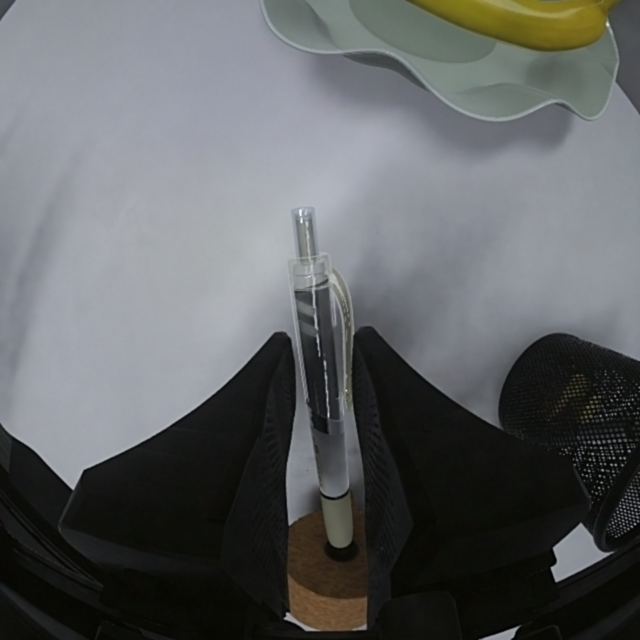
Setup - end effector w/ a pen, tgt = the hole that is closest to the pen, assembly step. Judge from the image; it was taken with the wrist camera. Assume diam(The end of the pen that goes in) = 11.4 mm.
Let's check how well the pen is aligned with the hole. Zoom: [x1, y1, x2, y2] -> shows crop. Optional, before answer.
[300, 480, 400, 580]
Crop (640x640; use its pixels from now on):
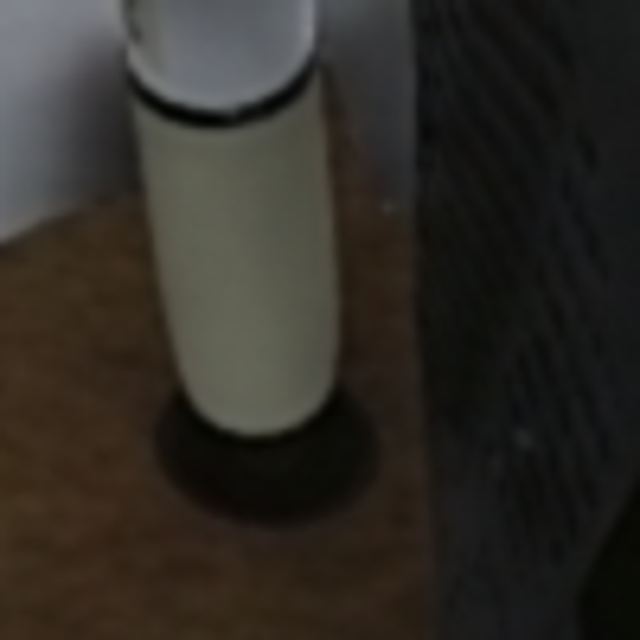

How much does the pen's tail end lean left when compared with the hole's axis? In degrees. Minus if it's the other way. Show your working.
Leading end at (270,461)
50 mm back along its center line: (226,93)
If it were straight, that would be at (364,1)
The difference has a component of 115.8 px left
At about 16.18 px/mm, that's 115.8 / 16.18 = 7.2 mm
Its tail end leans asin(7.2 / 50) = 8° that way, so its leading end points right
=> 8

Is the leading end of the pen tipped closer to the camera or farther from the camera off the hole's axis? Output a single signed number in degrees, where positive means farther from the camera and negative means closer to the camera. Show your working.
If it were straight, the pen would be seen about 38° from end-on
It's seen about 28° from end-on
Its tail end leans 38 - 28 = 10° closer to the camera, so its leading end points farther from the camera
=> 10

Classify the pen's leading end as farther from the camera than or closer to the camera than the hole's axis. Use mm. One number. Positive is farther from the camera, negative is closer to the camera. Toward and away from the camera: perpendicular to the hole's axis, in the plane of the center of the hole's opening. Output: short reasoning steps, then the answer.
Leading end at (270,461), hole at (268,443)
Gap along the axis ≈ 1.1 mm
Pushed straight in, it lands at (268,469)
Its miss has a component of 25.8 px closer to the camera
Scale that way ≈ 9.38 px/mm
Offset = 25.8 / 9.38 = 2.8 mm
=> -2.8
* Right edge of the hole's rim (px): (365,458)
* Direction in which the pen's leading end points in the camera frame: [0.10, 0.94, 0.34]
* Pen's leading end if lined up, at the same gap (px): (270,434)
